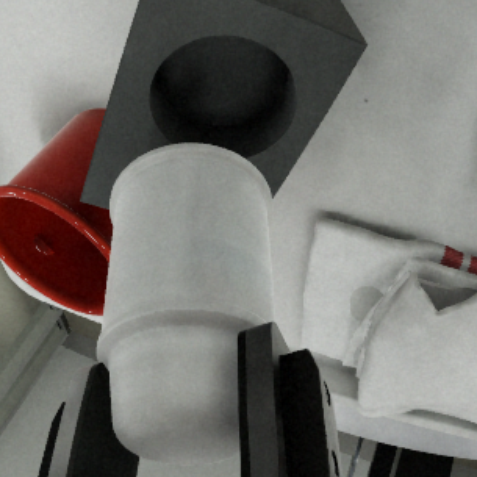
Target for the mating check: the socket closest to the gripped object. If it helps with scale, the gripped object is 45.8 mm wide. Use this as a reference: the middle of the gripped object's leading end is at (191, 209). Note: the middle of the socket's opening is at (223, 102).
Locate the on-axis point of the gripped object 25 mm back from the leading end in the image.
(190, 276)
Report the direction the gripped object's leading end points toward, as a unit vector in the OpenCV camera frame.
[0.09, -0.68, 0.73]
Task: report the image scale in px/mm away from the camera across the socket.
2.6
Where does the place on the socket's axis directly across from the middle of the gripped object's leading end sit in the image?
(226, 175)
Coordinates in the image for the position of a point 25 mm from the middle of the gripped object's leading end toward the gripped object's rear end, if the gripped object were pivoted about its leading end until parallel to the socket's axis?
(187, 279)
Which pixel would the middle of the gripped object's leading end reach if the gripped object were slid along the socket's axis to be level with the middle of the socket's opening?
(194, 134)
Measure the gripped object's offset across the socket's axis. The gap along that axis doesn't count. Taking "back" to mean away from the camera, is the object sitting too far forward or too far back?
too far back
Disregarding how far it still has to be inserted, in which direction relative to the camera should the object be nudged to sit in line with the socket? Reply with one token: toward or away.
toward
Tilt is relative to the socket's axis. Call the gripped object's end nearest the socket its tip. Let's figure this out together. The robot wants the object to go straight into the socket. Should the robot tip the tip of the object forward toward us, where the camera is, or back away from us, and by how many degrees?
Forward toward us, 2.6 degrees.
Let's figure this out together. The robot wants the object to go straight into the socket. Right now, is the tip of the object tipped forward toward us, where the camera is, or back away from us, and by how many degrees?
Back away from us, 2.6 degrees.
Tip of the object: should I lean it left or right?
Right.
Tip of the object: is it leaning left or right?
Left.
